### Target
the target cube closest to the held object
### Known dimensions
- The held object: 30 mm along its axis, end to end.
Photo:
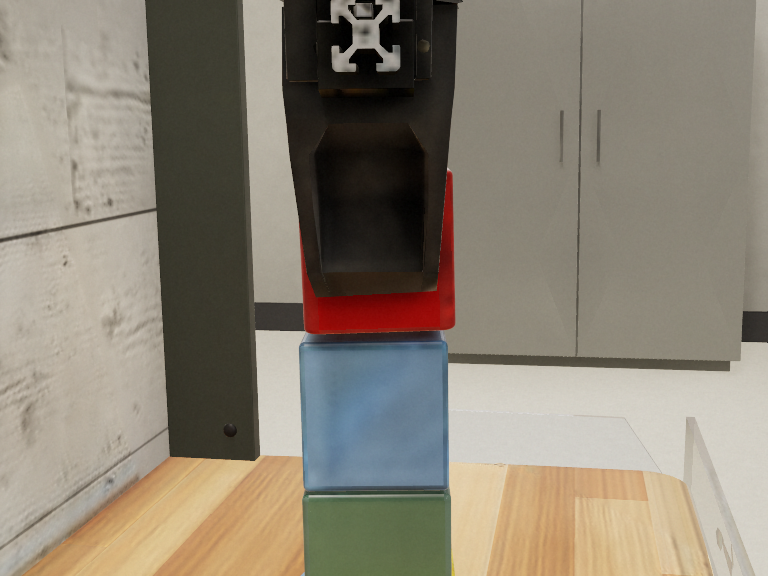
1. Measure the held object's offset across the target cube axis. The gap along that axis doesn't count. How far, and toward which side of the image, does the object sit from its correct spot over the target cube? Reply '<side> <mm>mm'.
right 1.2mm
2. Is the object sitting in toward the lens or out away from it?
in
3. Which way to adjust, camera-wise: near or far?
Far.
